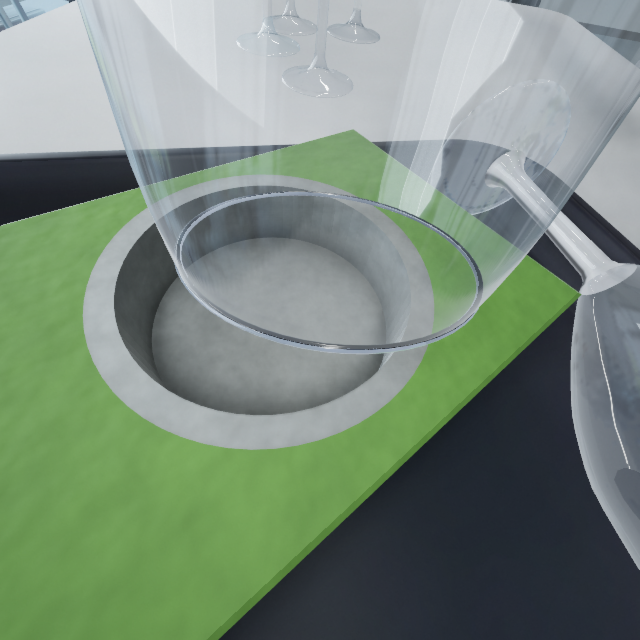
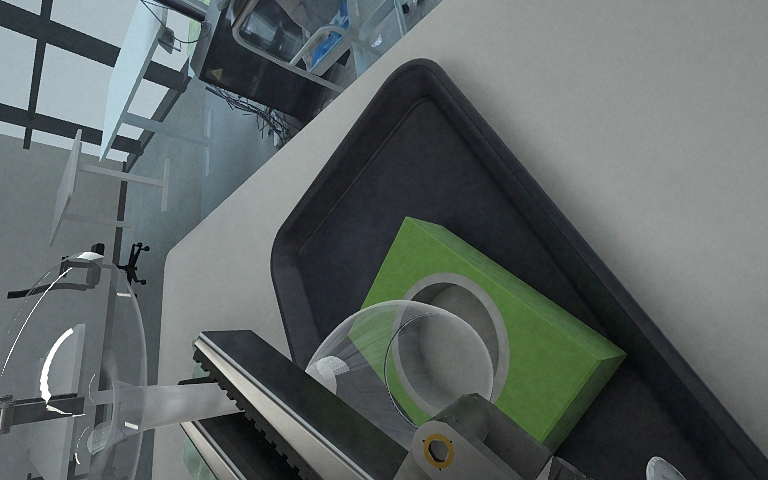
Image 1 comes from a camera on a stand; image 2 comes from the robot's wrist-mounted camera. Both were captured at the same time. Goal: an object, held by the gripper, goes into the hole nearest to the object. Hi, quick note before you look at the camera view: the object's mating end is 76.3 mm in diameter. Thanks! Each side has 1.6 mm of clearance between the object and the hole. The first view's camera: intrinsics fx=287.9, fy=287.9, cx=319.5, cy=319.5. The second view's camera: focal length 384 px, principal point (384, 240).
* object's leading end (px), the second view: (435, 371)
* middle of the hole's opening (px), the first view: (272, 270)

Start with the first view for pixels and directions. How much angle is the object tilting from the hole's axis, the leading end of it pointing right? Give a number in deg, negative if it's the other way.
0
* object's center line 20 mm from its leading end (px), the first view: (344, 157)
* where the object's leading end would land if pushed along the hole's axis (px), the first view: (326, 278)

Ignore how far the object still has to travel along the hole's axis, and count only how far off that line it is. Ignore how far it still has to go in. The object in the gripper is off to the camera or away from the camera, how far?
To the camera, 1 mm.

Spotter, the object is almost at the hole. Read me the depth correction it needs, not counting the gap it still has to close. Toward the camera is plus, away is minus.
-1 mm
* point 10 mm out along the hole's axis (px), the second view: (432, 345)
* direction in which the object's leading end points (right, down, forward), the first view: [-0.10, 0.74, 0.67]
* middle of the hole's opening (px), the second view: (442, 344)
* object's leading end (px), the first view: (331, 247)
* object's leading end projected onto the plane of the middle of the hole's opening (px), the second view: (447, 369)
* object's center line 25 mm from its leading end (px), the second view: (417, 373)
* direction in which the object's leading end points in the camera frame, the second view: [0.51, 0.23, 0.83]

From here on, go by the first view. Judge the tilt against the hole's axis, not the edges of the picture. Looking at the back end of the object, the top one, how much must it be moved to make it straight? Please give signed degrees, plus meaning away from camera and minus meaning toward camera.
-16°

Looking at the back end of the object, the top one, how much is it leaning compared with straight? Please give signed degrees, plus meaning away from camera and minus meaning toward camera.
+16°

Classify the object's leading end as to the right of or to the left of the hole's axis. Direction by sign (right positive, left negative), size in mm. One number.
15
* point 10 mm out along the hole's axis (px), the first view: (270, 244)
